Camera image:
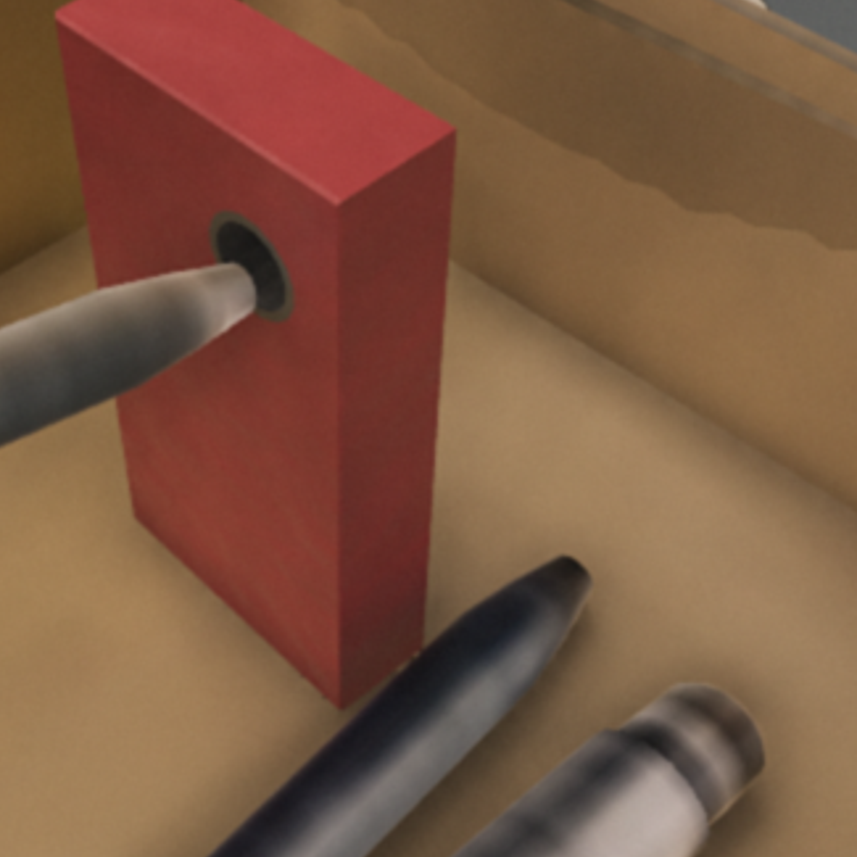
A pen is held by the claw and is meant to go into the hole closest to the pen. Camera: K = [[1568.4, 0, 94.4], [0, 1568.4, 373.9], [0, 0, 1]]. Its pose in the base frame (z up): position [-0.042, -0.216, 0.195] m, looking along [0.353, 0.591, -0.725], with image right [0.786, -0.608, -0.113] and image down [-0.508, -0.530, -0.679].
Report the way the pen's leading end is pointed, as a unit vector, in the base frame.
[0.97, -0.01, -0.22]
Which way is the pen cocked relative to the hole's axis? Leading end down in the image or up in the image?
down
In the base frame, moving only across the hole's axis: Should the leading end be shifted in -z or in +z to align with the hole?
+z
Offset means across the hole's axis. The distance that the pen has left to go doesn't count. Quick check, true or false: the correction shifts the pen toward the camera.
True
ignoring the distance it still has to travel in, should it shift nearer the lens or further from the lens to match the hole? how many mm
nearer the lens, 1.9 mm
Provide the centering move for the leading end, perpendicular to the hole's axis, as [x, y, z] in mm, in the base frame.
[0.0, -0.2, 2.2]
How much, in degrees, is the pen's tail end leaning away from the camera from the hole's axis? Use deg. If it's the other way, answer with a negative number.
-10
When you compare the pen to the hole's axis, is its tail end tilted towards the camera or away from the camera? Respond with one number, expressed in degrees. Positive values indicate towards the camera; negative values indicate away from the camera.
10
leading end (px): (238, 288)
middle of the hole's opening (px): (250, 267)
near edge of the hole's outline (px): (271, 253)
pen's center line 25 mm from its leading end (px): (50, 366)
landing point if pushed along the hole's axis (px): (250, 281)
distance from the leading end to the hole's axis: 2.3 mm
